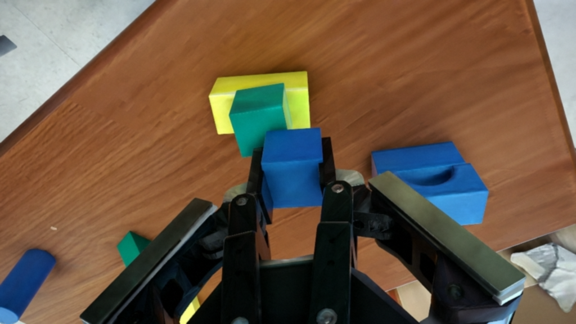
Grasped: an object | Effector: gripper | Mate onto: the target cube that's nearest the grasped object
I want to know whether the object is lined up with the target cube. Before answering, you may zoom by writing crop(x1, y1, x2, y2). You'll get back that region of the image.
crop(160, 20, 380, 240)
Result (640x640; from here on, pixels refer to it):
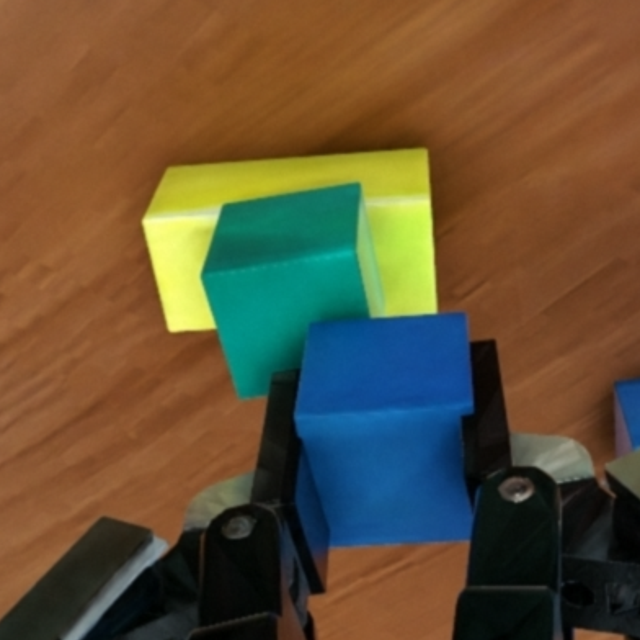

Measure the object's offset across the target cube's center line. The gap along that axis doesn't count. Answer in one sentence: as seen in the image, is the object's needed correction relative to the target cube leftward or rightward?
Its needed correction is leftward.

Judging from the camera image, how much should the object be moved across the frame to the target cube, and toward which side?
19.5 mm toward the left

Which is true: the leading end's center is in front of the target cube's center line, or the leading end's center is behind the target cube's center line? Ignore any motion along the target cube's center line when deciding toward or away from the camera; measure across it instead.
Behind

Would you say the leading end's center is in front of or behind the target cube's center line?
Behind

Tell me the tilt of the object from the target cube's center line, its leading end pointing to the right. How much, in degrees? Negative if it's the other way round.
+1

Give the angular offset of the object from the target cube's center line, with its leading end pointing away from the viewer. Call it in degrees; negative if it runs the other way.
0

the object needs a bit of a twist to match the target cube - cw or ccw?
ccw

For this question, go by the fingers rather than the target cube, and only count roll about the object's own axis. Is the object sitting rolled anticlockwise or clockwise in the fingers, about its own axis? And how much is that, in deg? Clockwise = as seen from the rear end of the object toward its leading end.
6° clockwise

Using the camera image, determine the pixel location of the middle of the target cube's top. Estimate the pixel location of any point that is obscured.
(294, 330)

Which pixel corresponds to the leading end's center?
(394, 382)

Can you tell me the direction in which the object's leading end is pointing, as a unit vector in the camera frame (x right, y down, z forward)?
[0.03, -0.60, 0.80]

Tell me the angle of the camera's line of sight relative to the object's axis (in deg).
35

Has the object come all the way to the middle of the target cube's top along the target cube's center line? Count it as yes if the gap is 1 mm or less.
No

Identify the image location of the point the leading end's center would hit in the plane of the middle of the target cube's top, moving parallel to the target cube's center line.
(394, 373)

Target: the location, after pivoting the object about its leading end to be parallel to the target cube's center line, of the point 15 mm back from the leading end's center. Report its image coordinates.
(393, 430)
